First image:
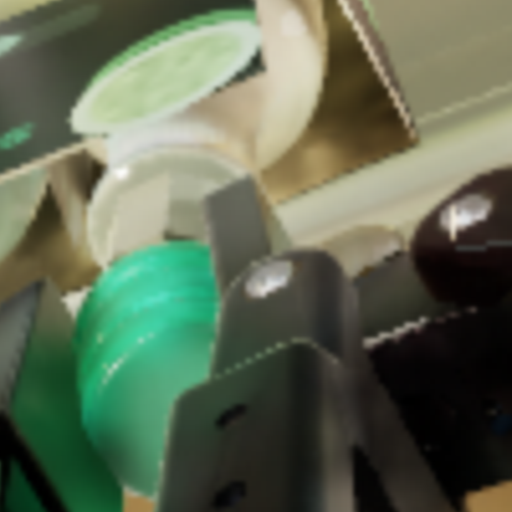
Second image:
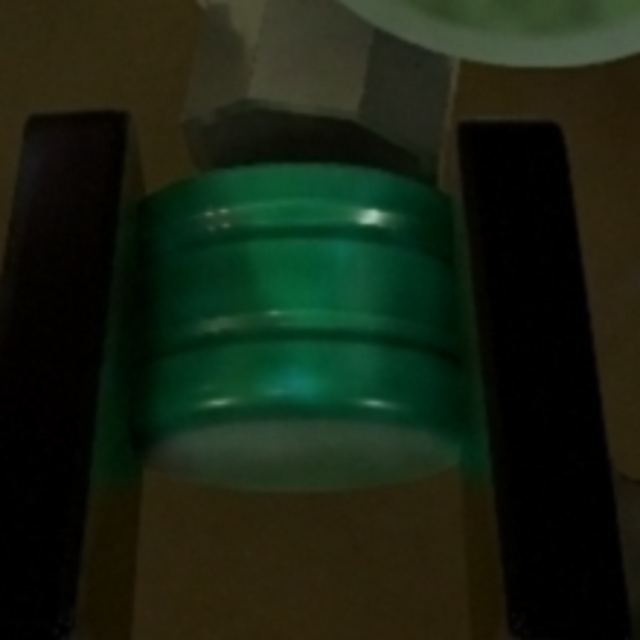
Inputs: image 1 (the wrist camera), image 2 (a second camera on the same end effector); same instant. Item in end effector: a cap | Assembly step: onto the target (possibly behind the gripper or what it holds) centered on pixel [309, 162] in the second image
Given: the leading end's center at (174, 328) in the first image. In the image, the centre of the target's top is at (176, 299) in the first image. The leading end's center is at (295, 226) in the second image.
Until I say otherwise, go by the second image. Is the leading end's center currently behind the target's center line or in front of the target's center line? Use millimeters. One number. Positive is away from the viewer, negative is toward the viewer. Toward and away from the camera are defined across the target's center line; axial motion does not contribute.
+0.4
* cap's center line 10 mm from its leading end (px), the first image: (184, 380)
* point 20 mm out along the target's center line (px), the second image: (262, 421)
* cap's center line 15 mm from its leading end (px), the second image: (294, 427)
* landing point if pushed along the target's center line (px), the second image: (306, 164)
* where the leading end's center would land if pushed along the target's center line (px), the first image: (176, 302)
